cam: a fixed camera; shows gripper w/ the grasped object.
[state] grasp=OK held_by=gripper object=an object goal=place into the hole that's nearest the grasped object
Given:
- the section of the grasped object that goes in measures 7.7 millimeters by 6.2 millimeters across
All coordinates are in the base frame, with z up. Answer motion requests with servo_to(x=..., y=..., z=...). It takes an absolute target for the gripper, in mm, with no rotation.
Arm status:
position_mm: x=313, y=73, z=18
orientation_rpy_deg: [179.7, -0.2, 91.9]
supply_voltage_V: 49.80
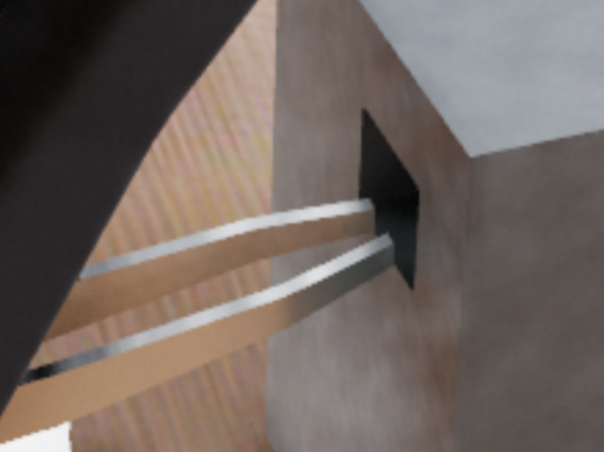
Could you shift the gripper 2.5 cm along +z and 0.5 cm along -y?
servo_to(x=313, y=68, z=43)
